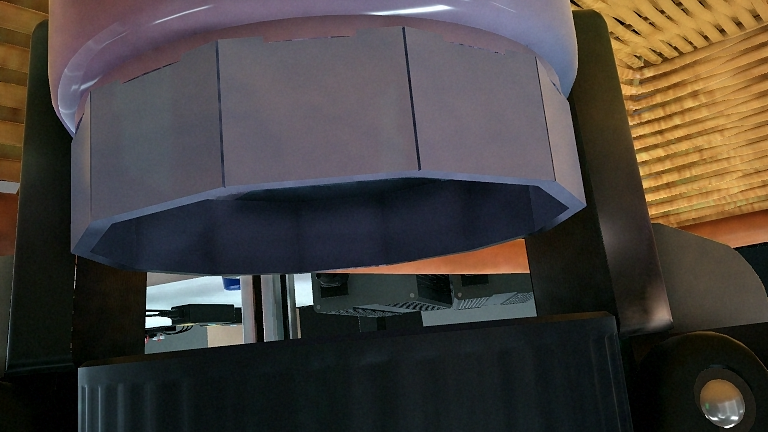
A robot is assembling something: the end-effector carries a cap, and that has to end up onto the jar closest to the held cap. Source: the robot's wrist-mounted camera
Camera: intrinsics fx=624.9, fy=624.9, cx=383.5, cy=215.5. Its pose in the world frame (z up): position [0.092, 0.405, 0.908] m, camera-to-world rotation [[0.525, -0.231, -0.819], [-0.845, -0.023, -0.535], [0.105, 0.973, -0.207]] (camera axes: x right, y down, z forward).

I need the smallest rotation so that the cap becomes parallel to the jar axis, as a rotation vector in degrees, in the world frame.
[0, 1, 0]
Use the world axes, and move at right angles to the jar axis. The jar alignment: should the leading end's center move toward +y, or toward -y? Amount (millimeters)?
+y, 4.5 mm
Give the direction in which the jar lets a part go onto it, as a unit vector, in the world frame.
[0.00, 0.00, -1.00]
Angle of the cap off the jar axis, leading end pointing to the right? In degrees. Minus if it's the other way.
0.5
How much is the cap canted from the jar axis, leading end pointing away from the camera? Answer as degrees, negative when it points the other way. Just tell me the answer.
-0.8
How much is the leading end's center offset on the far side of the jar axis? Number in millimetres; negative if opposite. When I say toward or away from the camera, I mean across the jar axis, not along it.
7.9
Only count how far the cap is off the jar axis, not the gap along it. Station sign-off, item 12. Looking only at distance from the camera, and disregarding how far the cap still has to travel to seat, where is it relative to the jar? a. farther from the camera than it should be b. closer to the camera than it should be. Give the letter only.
a
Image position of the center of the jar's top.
[337, 241]
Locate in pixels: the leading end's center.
[353, 336]
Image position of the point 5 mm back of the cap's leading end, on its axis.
[357, 385]
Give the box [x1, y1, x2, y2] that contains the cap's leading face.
[77, 310, 613, 362]
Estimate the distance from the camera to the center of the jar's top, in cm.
6.0 cm
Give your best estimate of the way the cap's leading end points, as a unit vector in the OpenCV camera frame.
[-0.09, -0.98, 0.19]
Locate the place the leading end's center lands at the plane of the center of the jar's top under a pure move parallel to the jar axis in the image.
[345, 253]
